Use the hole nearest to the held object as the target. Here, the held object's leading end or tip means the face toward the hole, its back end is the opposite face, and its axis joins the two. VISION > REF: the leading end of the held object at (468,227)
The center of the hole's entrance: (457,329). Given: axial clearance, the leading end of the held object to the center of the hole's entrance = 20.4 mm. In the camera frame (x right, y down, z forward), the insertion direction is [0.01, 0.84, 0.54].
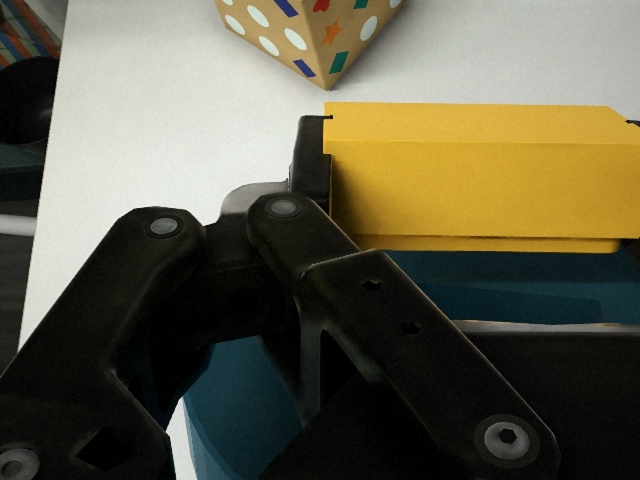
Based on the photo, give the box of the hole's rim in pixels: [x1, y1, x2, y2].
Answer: [299, 273, 621, 400]

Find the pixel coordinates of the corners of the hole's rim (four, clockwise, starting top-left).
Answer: (325,273), (599,300), (621,400), (299,362)

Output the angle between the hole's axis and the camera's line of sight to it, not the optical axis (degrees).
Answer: 51 deg

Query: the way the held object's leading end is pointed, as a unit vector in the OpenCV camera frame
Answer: [-0.01, 0.92, 0.39]

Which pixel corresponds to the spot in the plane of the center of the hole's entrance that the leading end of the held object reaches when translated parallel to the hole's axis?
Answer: (459,301)

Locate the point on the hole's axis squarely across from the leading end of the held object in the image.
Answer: (466,253)

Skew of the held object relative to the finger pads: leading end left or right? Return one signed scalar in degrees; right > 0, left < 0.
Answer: 0

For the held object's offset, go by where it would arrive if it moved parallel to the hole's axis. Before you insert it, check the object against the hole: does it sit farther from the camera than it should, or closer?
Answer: Farther

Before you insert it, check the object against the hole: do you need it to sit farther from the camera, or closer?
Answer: Closer

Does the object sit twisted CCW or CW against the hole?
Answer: It sits twisted 9° CCW.

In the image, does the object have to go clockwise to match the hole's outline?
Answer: Yes.

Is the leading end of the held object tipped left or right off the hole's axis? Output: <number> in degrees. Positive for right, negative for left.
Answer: 1

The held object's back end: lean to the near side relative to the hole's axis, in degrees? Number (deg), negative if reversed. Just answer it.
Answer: -10

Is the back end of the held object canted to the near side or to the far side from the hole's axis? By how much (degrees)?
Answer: far side, 10 deg
